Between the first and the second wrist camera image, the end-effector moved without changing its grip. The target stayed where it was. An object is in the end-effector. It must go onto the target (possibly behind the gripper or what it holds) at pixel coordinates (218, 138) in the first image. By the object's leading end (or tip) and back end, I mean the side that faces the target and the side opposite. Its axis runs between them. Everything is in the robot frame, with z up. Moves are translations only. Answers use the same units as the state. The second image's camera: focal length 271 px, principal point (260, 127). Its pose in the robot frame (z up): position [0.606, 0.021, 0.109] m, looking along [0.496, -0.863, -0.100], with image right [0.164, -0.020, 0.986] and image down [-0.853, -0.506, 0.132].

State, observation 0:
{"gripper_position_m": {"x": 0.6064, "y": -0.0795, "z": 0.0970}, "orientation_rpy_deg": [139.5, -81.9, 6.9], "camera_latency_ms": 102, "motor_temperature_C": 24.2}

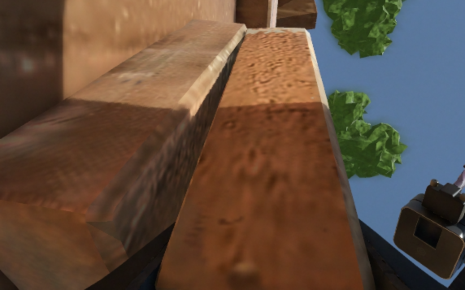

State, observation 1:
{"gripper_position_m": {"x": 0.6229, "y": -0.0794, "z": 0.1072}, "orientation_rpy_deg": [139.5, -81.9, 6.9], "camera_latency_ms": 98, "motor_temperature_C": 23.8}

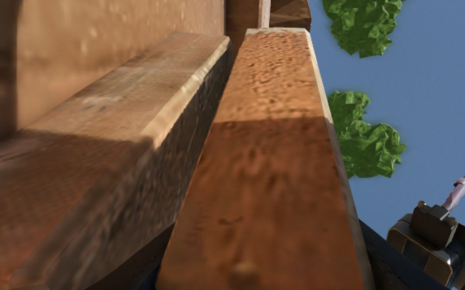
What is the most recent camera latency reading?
98 ms
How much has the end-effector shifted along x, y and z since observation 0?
{"x": 0.0165, "y": 0.0001, "z": 0.0102}
